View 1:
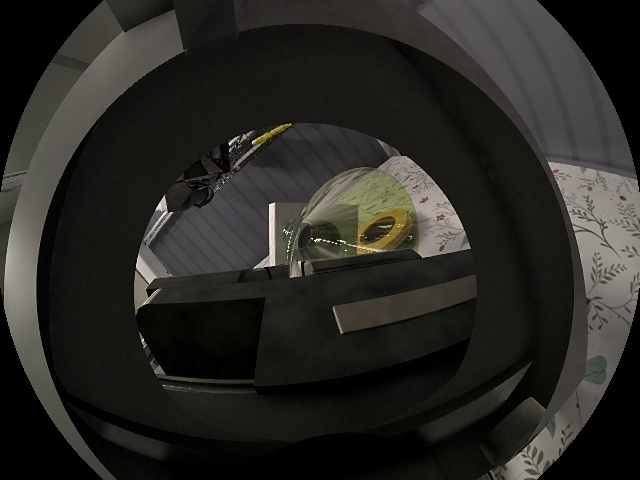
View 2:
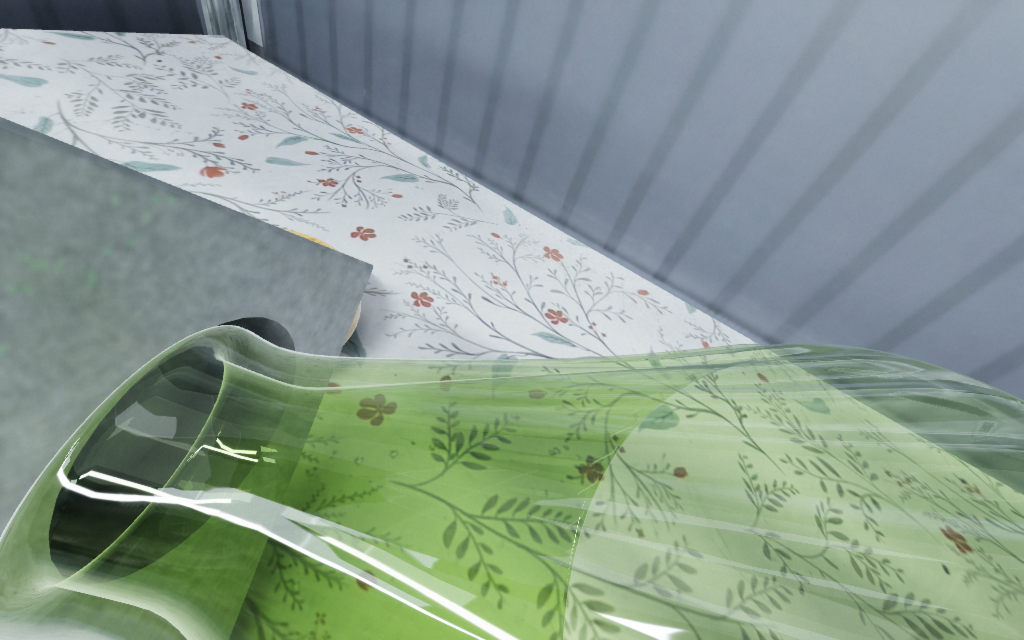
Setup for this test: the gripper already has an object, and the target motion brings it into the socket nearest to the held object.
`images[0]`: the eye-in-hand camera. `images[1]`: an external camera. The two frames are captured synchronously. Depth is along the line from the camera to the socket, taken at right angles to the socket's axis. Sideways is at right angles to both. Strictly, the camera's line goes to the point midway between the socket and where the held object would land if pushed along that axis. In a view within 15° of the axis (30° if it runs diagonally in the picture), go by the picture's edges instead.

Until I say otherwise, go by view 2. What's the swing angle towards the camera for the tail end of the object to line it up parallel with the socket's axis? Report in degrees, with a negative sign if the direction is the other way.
14
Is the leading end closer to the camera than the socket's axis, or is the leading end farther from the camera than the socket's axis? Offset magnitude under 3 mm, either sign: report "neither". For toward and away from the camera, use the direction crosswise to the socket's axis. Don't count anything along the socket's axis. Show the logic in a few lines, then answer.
View 2: leading end at (143, 453), socket at (210, 436)
View 1: leading end at (298, 235), socket at (320, 242)
Let g be the gap along the axis, d the offset away from view 2's camera, and s the offset downward in view 2
s ≈ 4.3 mm
In view 2 it looks -4.0 mm out along the axis: 0.88 g + 0.48 d - 0.01 s = -4.0
In view 1 it looks -18.6 mm out along the axis: 0.36 g + 0.92 d - 0.16 s = -18.6
Solving: g = 7.8 mm, d = -22.5 mm
Answer: Closer
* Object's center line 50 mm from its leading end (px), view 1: (335, 248)
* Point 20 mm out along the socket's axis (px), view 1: (328, 246)
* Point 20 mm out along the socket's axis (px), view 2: (327, 482)
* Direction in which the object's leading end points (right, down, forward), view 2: [-0.88, -0.42, -0.23]
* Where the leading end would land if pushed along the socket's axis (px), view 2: (73, 425)
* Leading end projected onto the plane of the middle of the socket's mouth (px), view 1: (296, 234)
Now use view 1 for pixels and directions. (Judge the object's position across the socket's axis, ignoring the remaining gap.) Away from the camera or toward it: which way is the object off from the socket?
toward
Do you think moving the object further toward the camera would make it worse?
Yes
